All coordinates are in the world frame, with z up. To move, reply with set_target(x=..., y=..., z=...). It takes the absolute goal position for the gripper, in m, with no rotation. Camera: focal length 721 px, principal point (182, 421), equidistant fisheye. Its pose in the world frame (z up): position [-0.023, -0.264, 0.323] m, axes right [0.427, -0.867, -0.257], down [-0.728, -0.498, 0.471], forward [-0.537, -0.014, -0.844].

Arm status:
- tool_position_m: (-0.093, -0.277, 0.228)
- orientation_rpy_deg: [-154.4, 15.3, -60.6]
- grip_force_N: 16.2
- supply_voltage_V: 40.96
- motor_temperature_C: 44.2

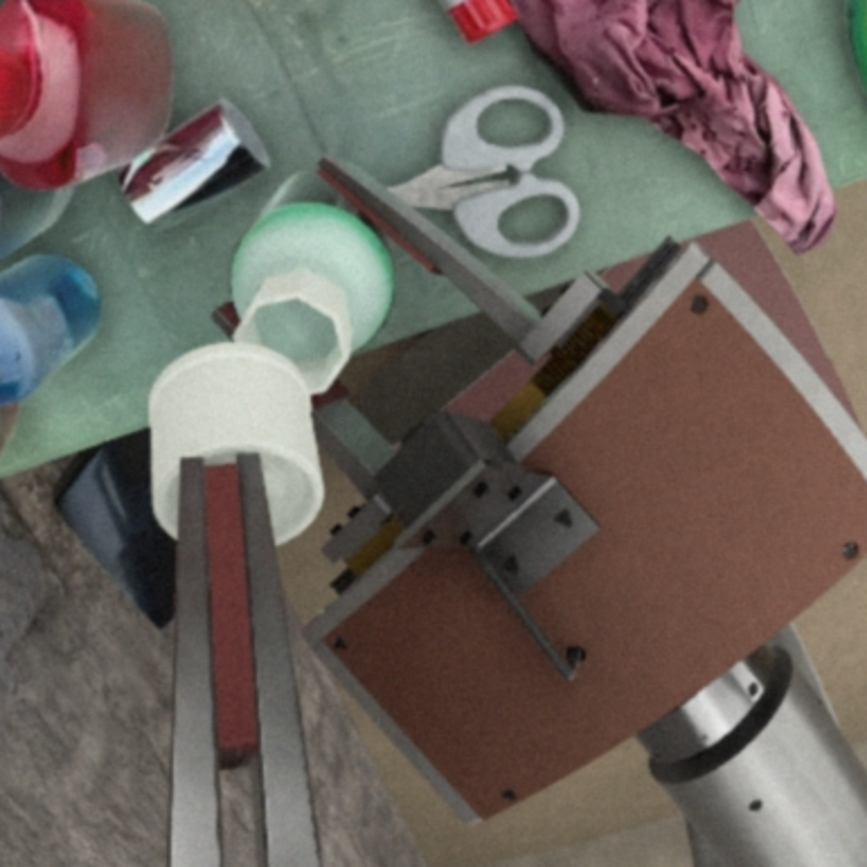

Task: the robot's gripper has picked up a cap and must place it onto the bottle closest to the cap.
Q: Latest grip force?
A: 16.2 N
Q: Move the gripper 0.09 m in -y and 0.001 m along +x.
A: set_target(x=-0.092, y=-0.367, z=0.228)
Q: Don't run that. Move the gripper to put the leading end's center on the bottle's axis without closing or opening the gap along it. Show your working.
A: Now at (-0.093, -0.277, 0.228)
Move by (0.007, -0.007, 0.000)
x: -0.093 + 0.007 = -0.086
y: -0.277 - 0.007 = -0.284
z: 0.228 + 0.000 = 0.228
Answer: set_target(x=-0.086, y=-0.284, z=0.228)
